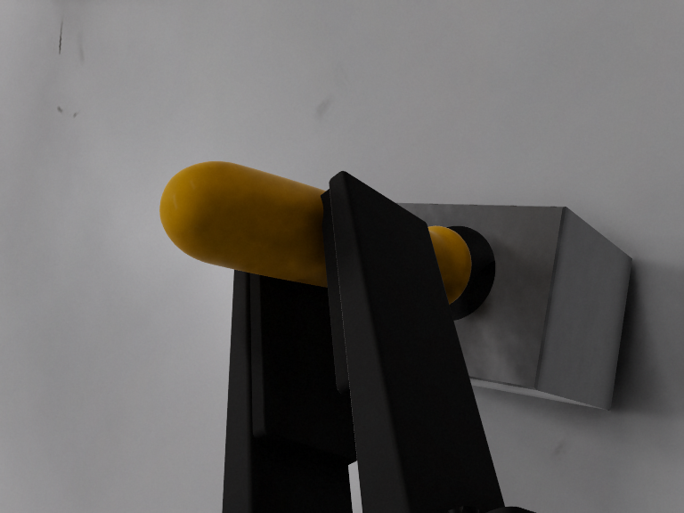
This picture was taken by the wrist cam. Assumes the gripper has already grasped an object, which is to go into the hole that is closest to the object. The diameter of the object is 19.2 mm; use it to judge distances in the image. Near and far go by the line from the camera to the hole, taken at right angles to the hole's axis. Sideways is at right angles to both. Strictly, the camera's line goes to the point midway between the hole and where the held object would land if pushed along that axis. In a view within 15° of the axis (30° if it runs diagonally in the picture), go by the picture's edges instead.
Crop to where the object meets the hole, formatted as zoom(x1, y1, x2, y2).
zoom(180, 80, 510, 410)
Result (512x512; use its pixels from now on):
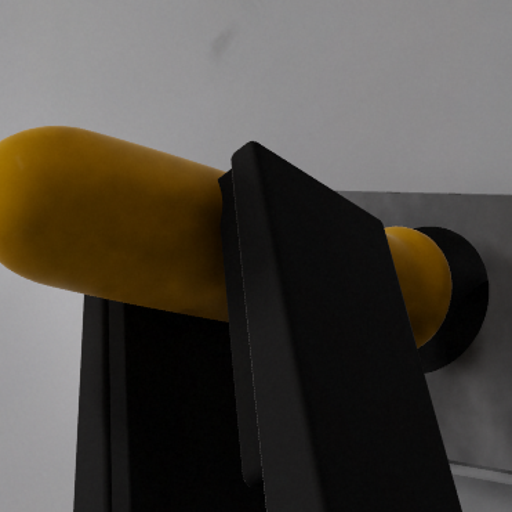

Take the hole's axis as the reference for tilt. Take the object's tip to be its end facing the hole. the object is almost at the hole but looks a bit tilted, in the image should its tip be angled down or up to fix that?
its tip should be angled down.

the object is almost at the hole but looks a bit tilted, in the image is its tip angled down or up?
its tip is angled up.

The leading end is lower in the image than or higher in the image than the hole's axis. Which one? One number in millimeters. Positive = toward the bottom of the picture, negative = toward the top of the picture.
+0.2

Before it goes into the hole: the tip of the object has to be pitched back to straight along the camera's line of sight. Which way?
Away from the lens

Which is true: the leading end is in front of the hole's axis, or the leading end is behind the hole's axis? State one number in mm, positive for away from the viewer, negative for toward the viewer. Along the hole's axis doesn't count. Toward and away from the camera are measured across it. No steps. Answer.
+0.1
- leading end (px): (400, 292)
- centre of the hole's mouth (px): (419, 299)
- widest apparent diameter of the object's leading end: 128 px
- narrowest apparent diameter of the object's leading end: 104 px
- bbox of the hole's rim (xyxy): [354, 226, 488, 374]
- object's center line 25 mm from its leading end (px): (296, 266)
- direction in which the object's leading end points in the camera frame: [0.66, 0.15, 0.74]
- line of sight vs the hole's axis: 32 degrees
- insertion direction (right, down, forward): [0.59, 0.24, 0.77]
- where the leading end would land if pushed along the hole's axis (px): (418, 300)
